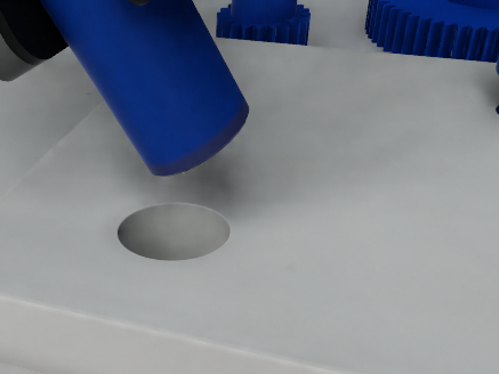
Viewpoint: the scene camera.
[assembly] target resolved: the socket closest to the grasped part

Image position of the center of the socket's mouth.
[173, 229]
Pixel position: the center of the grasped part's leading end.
[198, 140]
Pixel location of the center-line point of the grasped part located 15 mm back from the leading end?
[144, 47]
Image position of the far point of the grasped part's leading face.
[198, 117]
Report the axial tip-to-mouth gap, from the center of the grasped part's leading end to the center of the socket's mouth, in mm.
13.0
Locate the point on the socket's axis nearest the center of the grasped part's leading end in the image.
[173, 147]
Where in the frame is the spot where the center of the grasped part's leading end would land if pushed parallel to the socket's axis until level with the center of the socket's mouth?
[196, 222]
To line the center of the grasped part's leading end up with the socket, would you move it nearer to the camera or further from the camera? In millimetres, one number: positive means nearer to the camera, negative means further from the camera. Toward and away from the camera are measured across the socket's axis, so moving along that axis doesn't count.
2.0
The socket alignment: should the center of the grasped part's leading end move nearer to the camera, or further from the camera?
Nearer
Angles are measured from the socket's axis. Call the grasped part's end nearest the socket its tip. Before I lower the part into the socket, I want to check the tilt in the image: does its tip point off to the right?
Yes
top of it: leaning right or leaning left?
left
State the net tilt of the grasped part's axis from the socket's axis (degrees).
30
